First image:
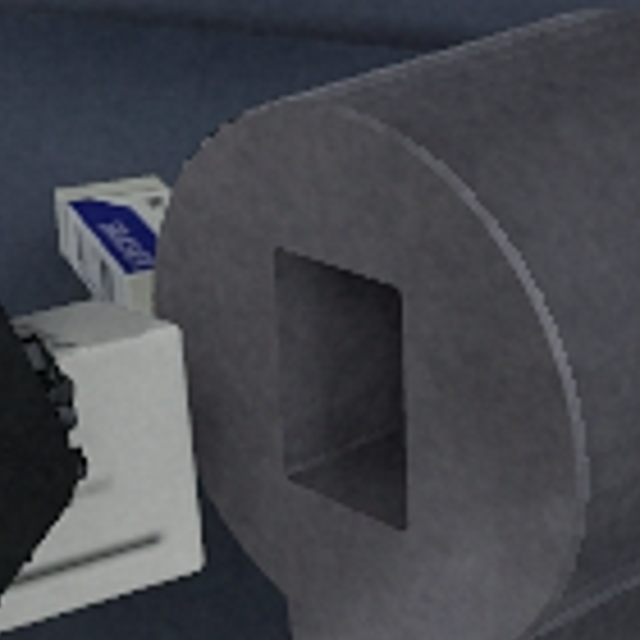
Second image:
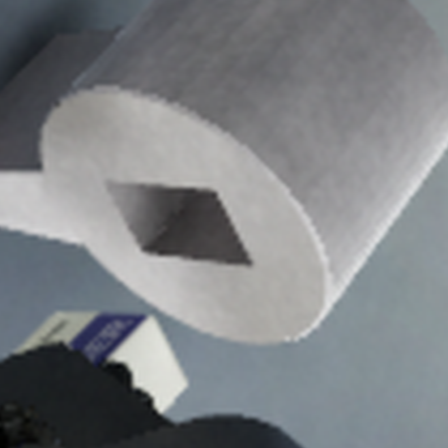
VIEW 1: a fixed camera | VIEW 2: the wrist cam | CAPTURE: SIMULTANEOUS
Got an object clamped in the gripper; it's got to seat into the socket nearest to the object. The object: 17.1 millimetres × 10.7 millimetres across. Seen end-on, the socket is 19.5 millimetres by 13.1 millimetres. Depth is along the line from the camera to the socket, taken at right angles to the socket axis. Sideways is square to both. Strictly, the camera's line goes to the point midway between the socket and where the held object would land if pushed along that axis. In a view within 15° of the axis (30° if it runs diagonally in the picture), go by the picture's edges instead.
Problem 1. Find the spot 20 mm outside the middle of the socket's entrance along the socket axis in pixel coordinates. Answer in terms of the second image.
[89, 330]

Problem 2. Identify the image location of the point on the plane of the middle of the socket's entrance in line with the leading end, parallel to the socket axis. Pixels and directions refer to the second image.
[207, 238]

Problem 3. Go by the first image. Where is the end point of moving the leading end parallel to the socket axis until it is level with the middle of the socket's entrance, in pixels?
[360, 347]

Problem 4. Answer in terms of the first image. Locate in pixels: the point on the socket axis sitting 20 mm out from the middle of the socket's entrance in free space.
[132, 472]

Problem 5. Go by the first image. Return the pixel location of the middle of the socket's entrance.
[339, 388]

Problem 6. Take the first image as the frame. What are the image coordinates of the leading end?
[152, 429]

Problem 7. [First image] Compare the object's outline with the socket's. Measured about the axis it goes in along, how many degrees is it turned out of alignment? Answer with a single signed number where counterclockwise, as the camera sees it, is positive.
+6 degrees

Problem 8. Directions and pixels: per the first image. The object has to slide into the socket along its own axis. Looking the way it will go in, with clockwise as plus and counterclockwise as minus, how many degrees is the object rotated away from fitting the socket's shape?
-6°

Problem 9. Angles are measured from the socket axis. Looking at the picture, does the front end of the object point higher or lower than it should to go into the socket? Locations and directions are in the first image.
lower

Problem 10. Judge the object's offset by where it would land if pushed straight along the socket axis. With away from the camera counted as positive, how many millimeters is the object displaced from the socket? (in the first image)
-4 mm

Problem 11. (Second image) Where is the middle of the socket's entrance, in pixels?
[177, 223]

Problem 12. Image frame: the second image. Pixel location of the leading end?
[121, 346]

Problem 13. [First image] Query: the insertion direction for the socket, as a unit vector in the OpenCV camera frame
[0.84, -0.23, 0.50]

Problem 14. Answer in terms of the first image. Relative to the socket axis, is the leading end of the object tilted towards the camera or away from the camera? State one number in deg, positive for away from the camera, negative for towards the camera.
-6

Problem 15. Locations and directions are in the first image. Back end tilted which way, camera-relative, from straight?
Away from the camera.

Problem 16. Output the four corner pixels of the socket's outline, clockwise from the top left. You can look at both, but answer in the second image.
[101, 180], [215, 189], [255, 267], [142, 253]

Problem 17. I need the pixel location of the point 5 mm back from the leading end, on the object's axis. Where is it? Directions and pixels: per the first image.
[89, 447]

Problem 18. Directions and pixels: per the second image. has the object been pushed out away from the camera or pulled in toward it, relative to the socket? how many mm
pulled in toward the camera, 2 mm

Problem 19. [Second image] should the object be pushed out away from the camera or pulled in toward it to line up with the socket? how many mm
pushed out away from the camera, 2 mm
